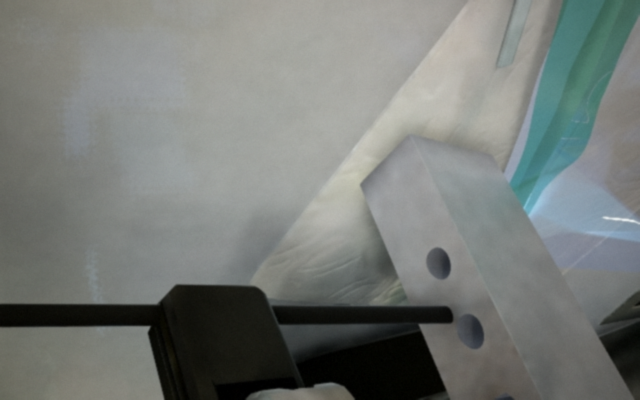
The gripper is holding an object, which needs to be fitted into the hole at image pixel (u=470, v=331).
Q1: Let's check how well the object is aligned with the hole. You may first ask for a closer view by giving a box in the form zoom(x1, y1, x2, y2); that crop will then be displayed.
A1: zoom(370, 210, 560, 400)
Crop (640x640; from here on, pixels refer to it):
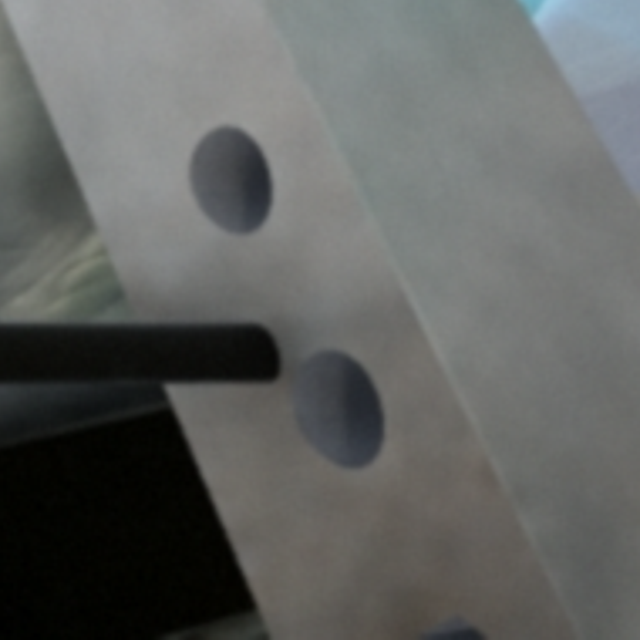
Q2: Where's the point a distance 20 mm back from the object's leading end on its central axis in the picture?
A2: (86, 353)
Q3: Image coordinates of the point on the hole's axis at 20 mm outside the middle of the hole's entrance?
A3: (161, 417)
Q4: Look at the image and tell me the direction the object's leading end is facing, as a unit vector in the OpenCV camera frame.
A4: [0.77, 0.12, 0.63]
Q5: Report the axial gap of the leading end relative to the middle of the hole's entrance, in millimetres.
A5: 0.3 mm
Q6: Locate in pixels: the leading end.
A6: (260, 353)
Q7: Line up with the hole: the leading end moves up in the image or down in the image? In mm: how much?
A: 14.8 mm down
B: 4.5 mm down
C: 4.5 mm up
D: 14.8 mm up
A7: B
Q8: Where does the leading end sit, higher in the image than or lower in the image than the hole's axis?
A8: Higher
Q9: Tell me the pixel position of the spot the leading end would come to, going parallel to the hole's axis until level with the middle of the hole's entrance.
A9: (262, 353)
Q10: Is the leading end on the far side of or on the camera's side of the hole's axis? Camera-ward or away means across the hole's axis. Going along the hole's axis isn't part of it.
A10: Far side
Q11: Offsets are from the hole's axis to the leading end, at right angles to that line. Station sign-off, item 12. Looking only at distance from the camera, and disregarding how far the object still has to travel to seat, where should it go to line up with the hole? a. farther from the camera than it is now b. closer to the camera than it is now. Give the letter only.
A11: b
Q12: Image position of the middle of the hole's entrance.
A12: (337, 410)
